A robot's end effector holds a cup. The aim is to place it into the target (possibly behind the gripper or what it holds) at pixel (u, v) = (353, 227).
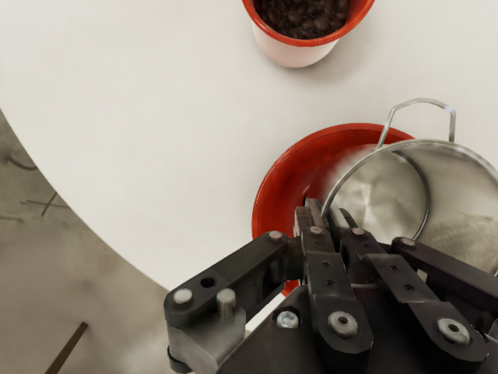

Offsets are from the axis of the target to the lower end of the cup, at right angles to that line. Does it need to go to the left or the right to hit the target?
left
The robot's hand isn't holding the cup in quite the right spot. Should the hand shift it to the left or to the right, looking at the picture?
It should shift it to the left.
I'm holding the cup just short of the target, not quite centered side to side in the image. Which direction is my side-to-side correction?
Leftward.
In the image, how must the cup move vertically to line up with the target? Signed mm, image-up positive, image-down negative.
-20.2 mm
